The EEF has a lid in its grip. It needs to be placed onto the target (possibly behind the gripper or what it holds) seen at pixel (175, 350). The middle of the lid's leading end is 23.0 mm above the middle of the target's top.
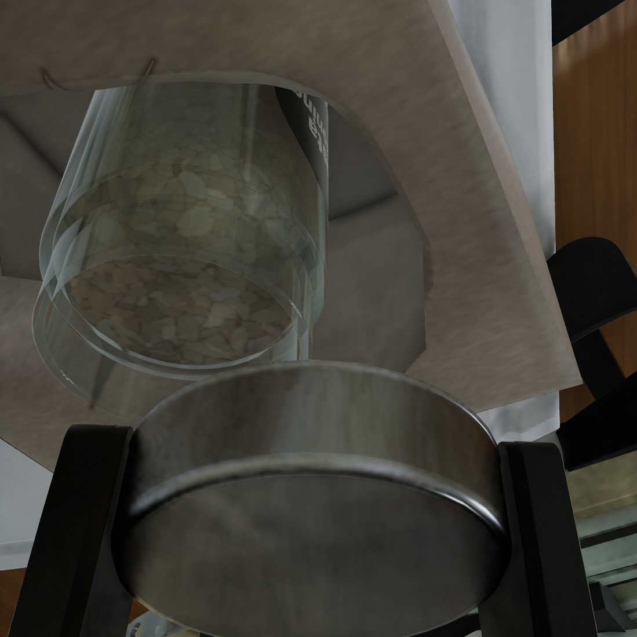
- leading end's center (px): [315, 476]
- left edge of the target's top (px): [31, 337]
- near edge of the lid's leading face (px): [343, 358]
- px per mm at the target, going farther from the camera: 4.7
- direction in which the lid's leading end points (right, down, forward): [-0.02, -0.75, 0.66]
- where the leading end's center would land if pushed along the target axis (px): [317, 337]
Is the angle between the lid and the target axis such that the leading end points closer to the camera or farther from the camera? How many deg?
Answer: closer, 0.9°
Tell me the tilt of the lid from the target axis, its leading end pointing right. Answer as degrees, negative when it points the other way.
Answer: 0.7
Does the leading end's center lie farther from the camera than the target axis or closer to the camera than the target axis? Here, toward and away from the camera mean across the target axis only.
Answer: closer
